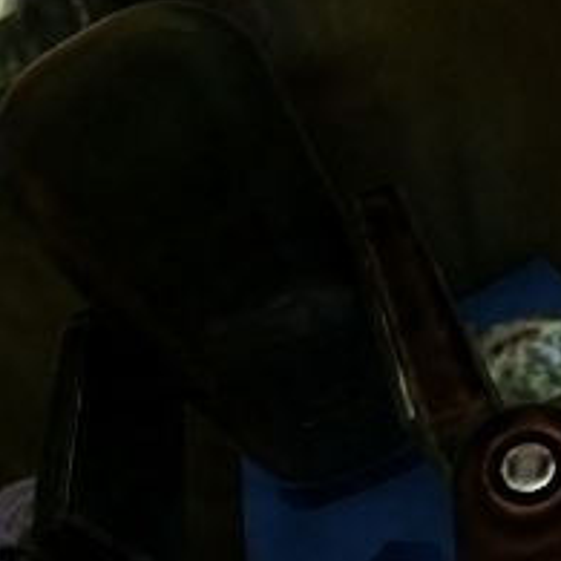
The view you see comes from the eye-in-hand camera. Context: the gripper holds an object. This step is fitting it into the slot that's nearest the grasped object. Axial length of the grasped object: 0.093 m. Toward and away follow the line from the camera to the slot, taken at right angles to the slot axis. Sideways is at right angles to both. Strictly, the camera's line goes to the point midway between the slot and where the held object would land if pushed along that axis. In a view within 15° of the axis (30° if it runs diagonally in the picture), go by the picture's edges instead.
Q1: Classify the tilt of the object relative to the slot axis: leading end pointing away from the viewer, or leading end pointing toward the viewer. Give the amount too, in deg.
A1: 12° away
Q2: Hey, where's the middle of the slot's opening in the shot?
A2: (364, 454)
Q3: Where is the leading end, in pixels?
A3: (362, 452)
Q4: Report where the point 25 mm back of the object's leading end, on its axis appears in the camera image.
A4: (314, 392)
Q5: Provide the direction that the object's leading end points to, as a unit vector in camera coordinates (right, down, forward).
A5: [0.38, 0.73, 0.56]
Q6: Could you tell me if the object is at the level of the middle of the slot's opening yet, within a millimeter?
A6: Yes
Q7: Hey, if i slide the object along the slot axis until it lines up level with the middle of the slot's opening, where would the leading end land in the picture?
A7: (364, 454)
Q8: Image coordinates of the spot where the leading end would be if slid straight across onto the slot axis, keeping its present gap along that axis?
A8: (362, 452)
